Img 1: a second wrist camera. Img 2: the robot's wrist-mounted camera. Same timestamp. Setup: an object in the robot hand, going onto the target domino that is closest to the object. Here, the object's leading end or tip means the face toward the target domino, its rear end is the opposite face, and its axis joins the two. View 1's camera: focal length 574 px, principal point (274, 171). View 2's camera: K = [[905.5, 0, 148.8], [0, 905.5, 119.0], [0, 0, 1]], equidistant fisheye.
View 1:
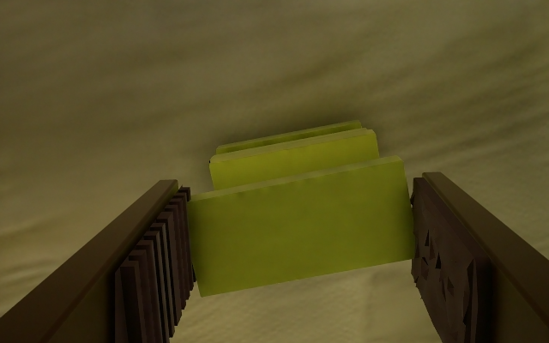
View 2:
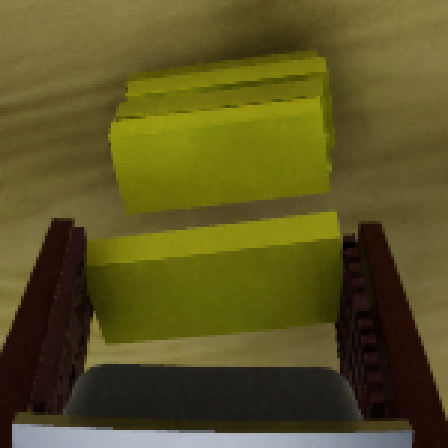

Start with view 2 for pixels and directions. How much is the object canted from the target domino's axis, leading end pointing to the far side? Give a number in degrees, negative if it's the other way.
-2
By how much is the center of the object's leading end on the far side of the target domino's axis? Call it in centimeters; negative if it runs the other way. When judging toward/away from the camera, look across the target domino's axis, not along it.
0.04
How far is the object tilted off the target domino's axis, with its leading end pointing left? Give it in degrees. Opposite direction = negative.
0
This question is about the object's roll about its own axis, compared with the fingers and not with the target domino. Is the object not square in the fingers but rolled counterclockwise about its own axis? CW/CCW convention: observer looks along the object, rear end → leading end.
Yes
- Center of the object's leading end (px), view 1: (299, 221)
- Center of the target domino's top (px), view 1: (298, 184)
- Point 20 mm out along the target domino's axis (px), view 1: (298, 205)
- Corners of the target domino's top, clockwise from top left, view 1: (207, 163), (376, 131), (388, 206), (223, 235)
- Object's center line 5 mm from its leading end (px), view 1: (298, 228)
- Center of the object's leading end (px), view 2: (217, 268)
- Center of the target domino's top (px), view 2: (220, 166)
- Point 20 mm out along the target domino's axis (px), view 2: (219, 221)
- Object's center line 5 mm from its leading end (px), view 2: (216, 286)
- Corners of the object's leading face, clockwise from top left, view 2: (83, 239), (336, 209), (344, 293), (109, 319)
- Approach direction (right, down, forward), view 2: [0.08, -0.50, 0.87]
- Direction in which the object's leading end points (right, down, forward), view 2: [0.07, -0.53, 0.85]
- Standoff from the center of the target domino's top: 3.37 cm
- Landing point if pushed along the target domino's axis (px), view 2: (219, 168)
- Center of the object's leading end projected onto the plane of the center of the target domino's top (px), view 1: (298, 183)
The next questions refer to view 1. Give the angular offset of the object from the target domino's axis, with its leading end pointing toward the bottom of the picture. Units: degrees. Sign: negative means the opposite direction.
2
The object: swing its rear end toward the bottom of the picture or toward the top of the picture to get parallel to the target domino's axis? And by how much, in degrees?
2° down
